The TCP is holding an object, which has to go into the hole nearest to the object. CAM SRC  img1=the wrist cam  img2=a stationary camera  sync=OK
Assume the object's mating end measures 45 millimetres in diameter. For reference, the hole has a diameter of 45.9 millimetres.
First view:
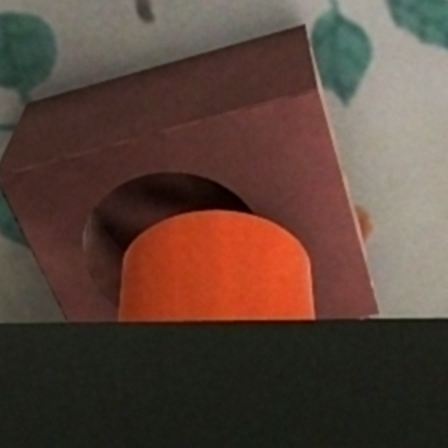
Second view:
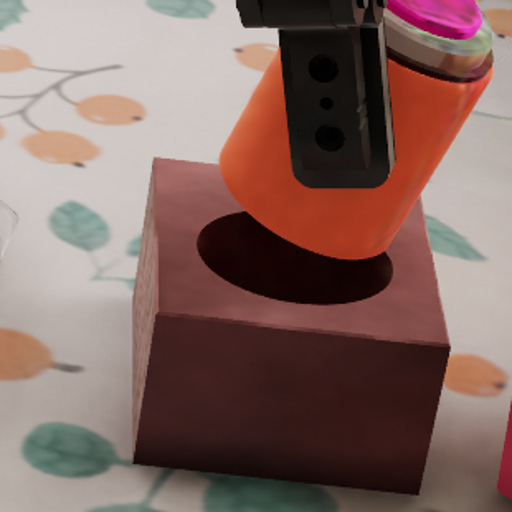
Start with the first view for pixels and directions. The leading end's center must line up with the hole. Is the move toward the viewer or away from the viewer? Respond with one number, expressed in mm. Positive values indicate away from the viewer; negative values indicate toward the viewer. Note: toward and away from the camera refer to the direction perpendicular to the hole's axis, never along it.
2.8
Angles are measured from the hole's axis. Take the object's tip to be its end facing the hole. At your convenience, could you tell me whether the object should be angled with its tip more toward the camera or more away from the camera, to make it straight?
Away
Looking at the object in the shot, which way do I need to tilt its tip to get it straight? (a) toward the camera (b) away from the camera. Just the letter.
b
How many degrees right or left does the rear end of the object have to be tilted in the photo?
2° left.
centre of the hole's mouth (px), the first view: (174, 253)
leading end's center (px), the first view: (216, 268)
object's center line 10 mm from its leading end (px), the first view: (216, 304)
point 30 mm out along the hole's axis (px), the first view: (167, 333)
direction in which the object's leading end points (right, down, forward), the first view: [0.00, -0.76, 0.65]
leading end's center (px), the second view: (302, 200)
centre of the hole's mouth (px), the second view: (294, 256)
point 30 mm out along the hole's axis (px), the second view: (315, 140)
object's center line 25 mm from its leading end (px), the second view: (352, 116)
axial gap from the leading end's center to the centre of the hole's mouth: 9.1 mm
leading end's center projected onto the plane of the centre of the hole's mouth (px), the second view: (296, 234)
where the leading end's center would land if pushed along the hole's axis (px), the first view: (217, 246)
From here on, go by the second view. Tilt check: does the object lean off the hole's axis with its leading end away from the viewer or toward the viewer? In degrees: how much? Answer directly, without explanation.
away, 2°
